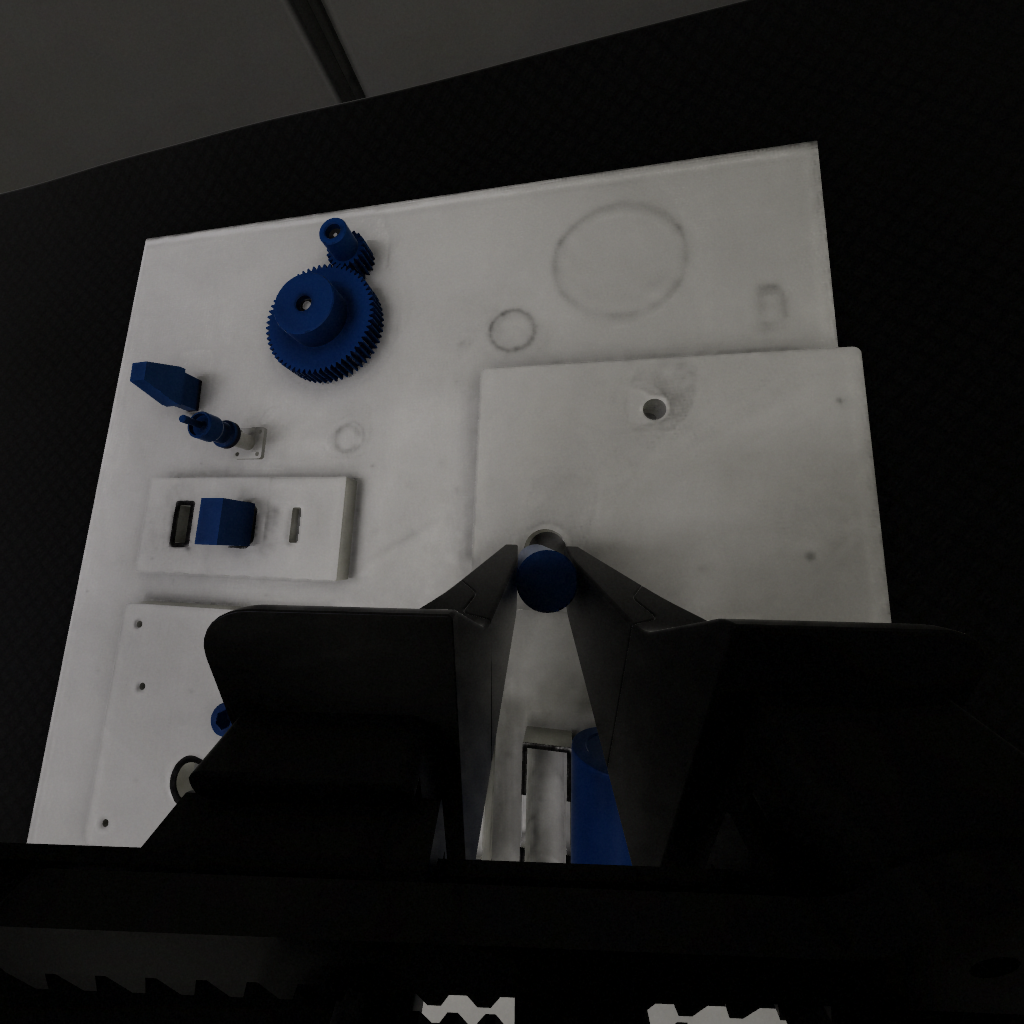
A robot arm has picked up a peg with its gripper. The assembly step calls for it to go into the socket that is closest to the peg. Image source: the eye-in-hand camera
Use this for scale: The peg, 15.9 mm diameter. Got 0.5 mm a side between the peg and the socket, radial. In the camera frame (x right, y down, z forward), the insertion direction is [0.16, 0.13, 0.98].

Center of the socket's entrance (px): (545, 550)
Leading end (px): (535, 564)
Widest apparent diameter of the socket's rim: 43 px
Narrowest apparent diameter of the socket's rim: 42 px
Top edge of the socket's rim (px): (544, 529)
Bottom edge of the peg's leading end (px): (536, 584)
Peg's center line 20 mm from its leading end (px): (539, 569)
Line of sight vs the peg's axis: 6°
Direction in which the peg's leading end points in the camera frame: [0.01, 0.06, 1.00]
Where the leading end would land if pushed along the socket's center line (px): (536, 564)
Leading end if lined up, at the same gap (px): (544, 550)
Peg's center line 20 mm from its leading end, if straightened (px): (530, 565)
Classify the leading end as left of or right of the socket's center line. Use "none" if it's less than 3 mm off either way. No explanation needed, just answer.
Left
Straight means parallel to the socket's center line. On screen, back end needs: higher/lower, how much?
Higher, 4°
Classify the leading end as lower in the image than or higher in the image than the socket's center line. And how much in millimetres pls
5.6 mm lower
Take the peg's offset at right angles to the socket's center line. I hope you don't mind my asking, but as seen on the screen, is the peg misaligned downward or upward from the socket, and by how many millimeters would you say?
Downward, 5.6 mm
